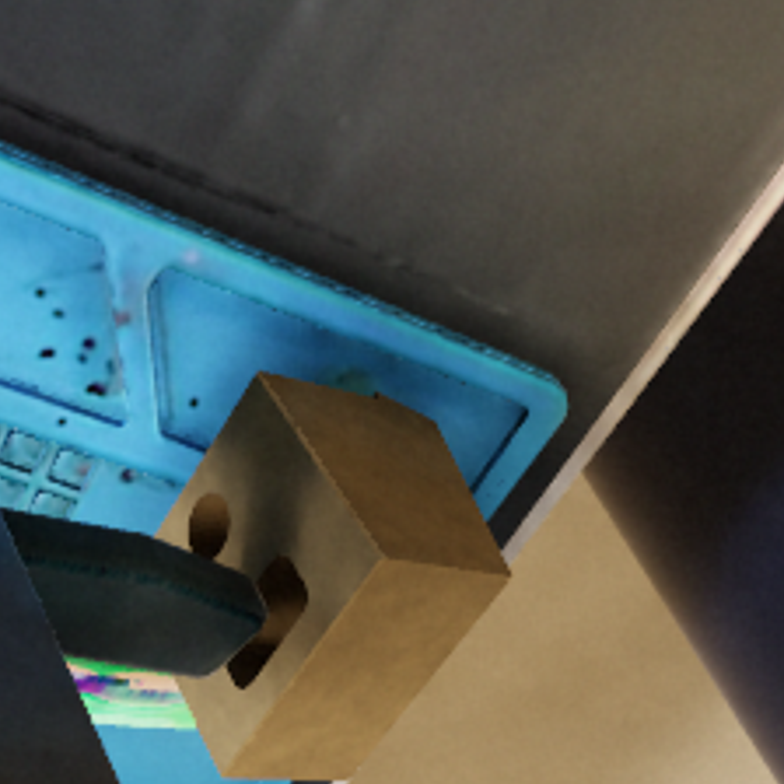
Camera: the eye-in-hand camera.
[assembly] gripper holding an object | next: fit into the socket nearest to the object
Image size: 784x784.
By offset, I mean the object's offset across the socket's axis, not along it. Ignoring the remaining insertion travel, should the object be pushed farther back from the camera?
Yes.
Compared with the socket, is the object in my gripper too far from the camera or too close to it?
It's too close to the camera.
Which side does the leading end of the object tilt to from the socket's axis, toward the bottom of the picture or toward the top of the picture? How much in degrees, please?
3° down
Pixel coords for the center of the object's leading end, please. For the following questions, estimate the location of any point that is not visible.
(247,622)
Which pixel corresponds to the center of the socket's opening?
(261,621)
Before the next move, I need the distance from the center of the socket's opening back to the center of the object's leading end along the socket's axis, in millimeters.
3.9
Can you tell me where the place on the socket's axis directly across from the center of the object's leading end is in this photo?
(238,619)
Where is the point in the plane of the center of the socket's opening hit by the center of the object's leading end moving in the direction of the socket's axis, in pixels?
(270,624)
